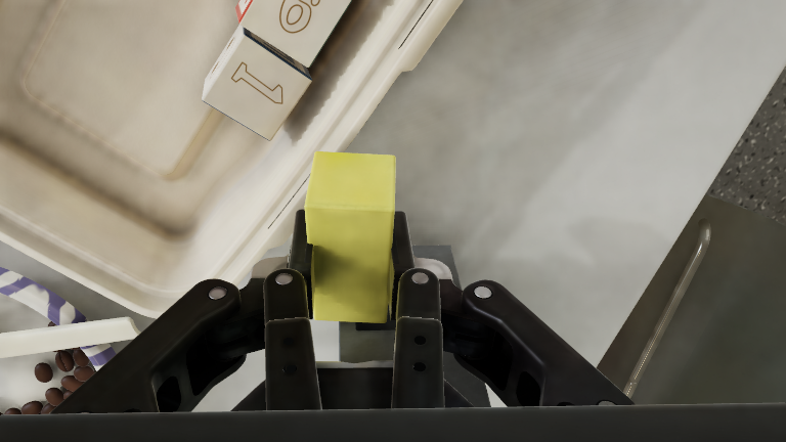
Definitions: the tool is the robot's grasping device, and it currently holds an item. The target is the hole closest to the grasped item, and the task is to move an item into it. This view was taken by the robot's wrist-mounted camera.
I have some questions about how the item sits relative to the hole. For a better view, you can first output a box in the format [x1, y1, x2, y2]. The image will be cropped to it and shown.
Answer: [230, 110, 530, 410]
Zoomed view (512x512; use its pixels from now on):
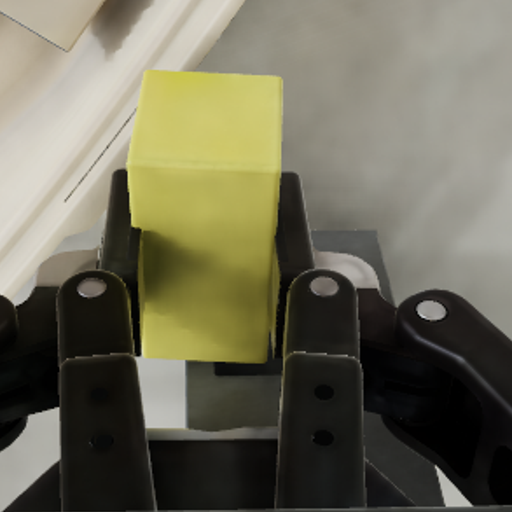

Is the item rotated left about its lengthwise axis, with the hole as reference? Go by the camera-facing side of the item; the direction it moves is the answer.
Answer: yes

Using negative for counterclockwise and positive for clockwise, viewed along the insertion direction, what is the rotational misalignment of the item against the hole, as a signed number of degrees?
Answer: +5°

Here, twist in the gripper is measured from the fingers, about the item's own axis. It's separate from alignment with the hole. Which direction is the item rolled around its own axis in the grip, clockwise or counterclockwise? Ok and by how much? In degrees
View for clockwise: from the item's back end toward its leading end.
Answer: 5° clockwise

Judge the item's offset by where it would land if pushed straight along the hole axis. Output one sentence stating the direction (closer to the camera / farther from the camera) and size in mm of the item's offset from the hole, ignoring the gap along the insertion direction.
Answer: The item is 1 mm farther from the camera.

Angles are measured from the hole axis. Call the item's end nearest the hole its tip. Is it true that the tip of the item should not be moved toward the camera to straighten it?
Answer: No

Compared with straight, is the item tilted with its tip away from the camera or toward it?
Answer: It's tilted with its tip away from the camera.

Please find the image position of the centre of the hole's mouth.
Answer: [274, 327]

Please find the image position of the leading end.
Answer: [209, 313]

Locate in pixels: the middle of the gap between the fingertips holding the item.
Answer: [204, 206]

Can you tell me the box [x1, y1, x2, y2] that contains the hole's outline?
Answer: [210, 283, 344, 376]

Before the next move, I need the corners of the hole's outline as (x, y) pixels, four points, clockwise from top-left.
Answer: [210, 285], [328, 283], [344, 373], [214, 376]

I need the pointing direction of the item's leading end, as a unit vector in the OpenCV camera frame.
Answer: [-0.05, 0.71, 0.70]

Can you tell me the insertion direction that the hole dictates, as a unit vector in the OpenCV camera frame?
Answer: [-0.06, 0.79, 0.61]

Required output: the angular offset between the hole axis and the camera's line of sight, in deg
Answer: 44

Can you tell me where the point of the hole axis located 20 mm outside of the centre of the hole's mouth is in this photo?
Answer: [279, 264]

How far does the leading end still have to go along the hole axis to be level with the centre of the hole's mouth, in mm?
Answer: 2 mm

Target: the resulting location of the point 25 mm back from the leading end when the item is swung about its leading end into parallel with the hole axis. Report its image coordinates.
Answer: [210, 231]

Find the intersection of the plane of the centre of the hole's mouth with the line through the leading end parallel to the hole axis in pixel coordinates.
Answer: [208, 320]

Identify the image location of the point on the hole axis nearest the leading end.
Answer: [275, 319]

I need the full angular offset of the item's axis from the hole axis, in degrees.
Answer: 7
